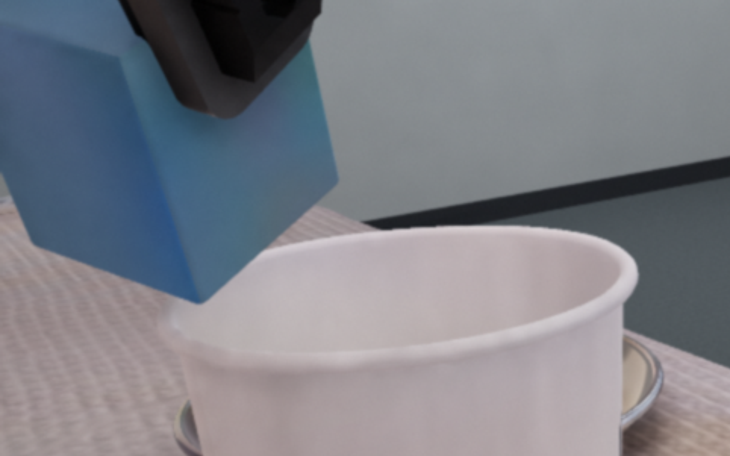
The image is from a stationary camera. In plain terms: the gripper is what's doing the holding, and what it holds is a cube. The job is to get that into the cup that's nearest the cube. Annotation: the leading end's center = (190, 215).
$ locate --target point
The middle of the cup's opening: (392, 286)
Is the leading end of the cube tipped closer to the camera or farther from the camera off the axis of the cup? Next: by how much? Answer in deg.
25° farther
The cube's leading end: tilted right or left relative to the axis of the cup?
Right
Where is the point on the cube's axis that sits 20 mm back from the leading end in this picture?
(153, 97)
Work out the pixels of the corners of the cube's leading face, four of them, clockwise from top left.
(29, 248), (180, 135), (344, 183), (202, 310)
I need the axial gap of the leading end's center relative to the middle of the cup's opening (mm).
14.1
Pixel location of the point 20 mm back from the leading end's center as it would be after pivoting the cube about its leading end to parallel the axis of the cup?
(168, 77)
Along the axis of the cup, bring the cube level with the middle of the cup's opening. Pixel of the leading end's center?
(205, 306)
